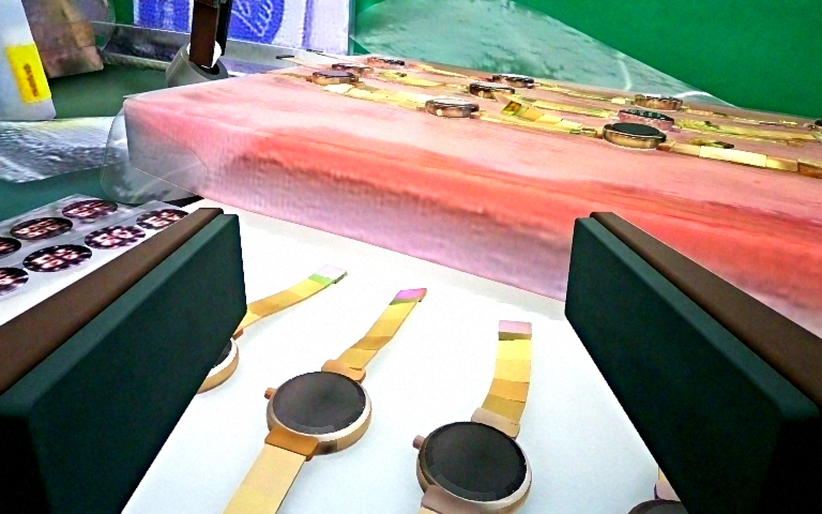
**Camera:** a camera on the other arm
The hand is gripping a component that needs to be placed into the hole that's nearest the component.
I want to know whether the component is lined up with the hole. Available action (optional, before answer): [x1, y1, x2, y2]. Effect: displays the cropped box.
[150, 10, 260, 120]
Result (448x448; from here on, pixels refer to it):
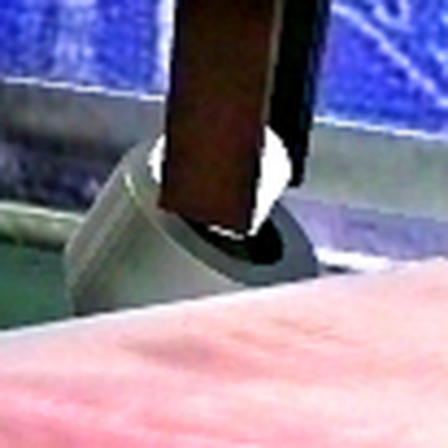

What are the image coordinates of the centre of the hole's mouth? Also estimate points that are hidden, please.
(225, 217)

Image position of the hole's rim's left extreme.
(167, 174)

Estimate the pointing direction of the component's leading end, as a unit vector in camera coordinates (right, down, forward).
[-0.69, 0.56, 0.46]

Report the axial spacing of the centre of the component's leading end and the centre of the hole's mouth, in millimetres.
2 mm

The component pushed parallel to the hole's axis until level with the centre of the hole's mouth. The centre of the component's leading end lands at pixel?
(200, 197)

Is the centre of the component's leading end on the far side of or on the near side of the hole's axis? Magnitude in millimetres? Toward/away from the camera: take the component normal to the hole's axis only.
far side, 1 mm
